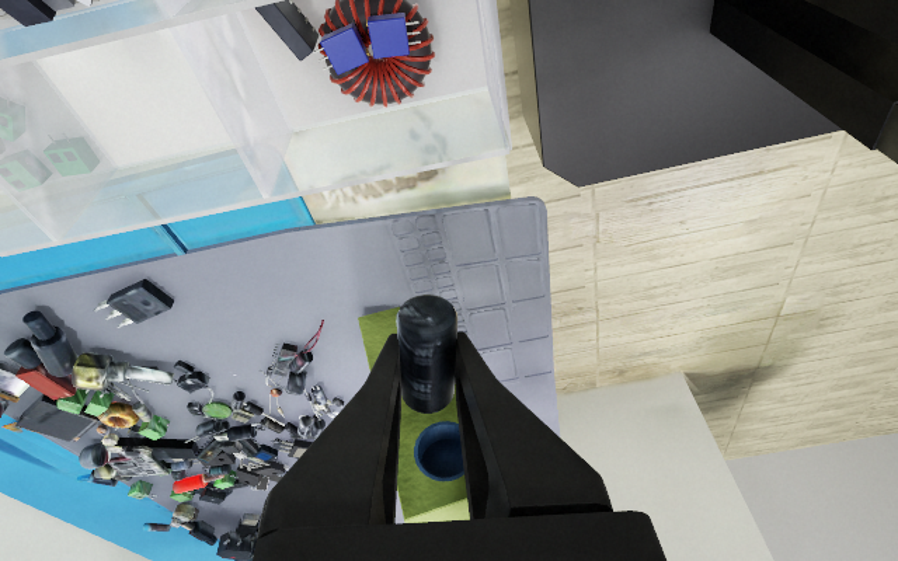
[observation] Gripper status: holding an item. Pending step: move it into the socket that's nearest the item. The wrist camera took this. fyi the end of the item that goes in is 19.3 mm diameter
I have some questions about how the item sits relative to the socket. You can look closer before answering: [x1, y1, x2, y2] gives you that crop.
[300, 300, 550, 550]
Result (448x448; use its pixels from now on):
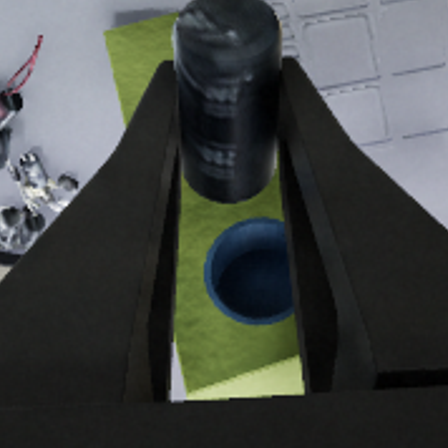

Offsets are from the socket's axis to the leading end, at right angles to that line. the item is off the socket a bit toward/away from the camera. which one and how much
away, 14 mm

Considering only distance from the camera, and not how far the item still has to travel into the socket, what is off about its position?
It is too far from the camera

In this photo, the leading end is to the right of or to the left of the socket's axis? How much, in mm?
Left, 3 mm

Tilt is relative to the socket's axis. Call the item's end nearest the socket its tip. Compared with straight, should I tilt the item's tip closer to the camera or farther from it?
Farther from the camera.
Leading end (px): (228,168)
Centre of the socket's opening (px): (259,268)
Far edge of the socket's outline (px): (252,223)
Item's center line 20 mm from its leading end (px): (227,102)
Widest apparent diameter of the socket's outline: 100 px
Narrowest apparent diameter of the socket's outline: 95 px
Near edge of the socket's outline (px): (267,318)
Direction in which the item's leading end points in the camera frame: [-0.02, 0.77, 0.63]
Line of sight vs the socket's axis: 26 degrees
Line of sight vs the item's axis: 37 degrees
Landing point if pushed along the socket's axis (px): (235,208)
